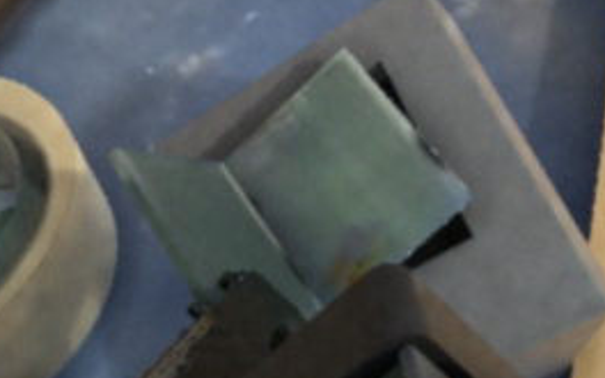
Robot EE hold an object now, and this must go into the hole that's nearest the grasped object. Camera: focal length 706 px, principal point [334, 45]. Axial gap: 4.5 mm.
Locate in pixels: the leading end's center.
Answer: [338, 182]
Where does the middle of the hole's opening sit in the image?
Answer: [344, 190]
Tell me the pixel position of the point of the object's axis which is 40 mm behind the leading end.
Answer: [259, 172]
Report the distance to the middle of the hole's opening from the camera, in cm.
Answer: 16.9 cm
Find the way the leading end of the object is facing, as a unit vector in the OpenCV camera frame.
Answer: [0.35, 0.22, 0.91]
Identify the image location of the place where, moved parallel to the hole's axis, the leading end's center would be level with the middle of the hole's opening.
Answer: [346, 184]
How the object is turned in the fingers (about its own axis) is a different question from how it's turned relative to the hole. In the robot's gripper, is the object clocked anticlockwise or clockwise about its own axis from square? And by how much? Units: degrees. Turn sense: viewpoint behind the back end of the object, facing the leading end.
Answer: anticlockwise, 1 deg
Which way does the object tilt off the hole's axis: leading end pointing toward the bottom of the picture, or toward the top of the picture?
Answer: up
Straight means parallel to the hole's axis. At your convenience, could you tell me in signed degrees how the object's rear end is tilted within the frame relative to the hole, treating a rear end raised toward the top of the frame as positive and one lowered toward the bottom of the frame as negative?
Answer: -2°
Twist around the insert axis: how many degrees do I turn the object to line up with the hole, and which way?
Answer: 12°, clockwise
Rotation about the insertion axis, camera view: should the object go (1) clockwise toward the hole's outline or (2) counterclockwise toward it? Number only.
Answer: 1
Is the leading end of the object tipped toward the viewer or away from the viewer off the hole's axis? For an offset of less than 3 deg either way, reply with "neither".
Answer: away
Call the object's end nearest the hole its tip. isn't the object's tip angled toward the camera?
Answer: no
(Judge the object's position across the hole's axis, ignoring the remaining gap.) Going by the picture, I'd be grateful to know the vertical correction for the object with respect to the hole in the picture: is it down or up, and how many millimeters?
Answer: Down, 1 mm
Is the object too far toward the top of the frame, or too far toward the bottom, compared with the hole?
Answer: Too far toward the top
